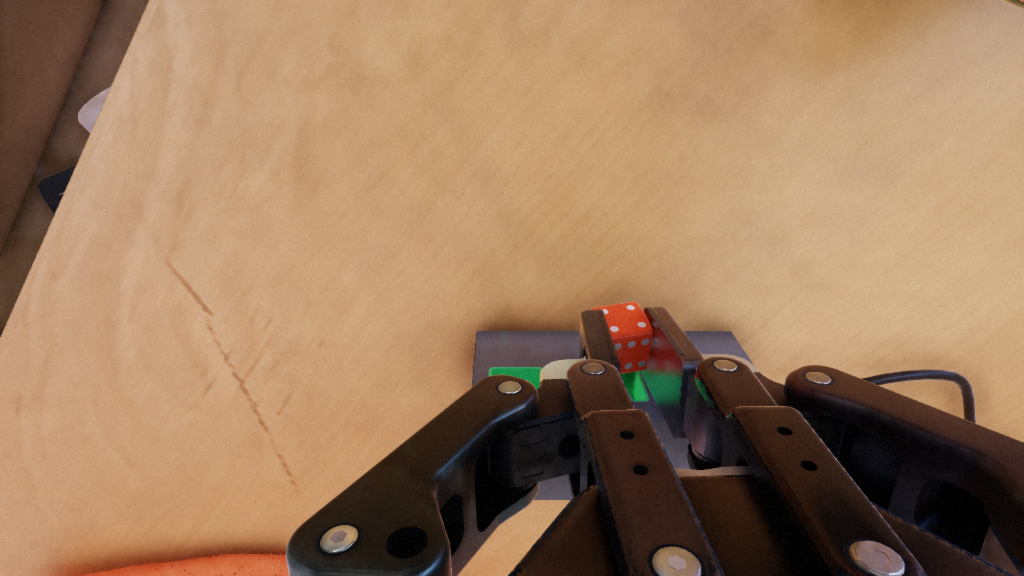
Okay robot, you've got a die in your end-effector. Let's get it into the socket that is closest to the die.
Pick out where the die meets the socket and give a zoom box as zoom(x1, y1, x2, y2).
zoom(550, 290, 680, 420)
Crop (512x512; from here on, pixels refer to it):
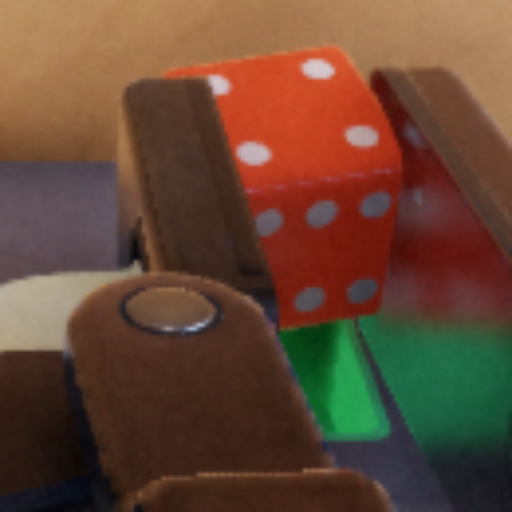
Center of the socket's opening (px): (256, 368)
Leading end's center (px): (267, 267)
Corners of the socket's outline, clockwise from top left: (140, 309), (338, 309), (382, 433), (167, 433)
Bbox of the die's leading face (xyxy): [140, 189, 400, 351]
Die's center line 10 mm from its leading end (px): (279, 166)
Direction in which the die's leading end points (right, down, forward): [0.02, 0.82, 0.58]
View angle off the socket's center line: 54°
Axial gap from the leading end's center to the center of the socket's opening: 7.2 mm
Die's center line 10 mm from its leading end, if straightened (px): (279, 155)
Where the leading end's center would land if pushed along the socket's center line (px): (258, 344)
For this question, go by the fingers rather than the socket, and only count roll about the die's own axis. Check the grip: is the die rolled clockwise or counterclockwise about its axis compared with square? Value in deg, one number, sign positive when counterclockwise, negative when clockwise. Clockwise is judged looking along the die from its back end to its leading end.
+11
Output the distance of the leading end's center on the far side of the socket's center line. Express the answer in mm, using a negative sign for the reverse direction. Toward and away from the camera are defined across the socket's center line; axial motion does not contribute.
+3.3
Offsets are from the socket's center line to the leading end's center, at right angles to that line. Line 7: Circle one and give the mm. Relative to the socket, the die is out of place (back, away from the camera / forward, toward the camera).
Back, away from the camera, 3.3 mm
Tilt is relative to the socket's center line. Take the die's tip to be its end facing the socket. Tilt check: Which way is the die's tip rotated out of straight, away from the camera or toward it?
The tip is rotated 8° away from the camera.
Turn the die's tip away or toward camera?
toward
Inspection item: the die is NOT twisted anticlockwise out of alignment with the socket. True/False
False
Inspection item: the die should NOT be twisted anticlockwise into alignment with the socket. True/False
True
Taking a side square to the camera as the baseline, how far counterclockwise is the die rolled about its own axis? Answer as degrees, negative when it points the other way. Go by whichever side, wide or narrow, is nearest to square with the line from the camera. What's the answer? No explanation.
+26
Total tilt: 8°
